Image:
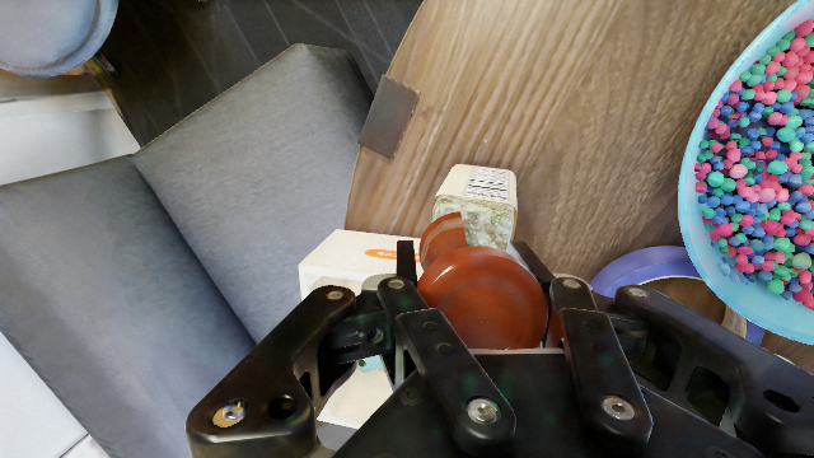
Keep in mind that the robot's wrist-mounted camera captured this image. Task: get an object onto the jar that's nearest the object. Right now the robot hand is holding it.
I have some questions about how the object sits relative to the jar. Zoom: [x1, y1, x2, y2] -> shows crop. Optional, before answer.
[390, 160, 620, 390]
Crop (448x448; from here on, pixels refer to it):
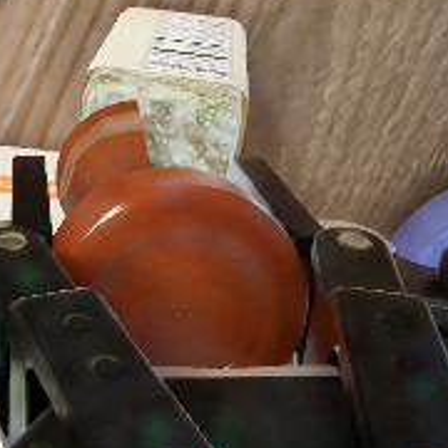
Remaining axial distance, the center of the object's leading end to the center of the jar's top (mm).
36.3 mm
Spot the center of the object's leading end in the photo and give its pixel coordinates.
[162, 283]
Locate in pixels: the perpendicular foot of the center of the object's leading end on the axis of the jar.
[120, 291]
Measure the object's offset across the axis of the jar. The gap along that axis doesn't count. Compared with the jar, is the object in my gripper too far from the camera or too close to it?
It's too close to the camera.
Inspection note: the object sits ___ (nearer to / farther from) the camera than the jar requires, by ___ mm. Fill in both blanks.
Nearer to, 3.7 mm
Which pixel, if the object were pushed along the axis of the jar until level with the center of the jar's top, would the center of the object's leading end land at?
[176, 195]
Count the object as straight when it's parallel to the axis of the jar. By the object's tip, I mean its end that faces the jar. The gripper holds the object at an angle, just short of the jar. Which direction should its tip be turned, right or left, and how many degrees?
Right, 14 degrees
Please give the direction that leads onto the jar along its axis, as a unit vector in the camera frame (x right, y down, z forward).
[0.23, -0.37, 0.90]
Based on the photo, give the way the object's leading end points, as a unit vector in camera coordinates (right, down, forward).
[-0.04, -0.24, 0.97]
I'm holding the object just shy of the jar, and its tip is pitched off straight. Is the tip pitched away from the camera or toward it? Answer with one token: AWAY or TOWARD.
AWAY
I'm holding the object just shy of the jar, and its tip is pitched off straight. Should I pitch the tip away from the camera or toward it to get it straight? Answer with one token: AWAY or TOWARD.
TOWARD
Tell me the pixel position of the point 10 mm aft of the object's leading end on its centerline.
[174, 308]
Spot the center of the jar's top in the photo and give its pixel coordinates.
[141, 203]
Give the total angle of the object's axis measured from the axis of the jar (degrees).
18
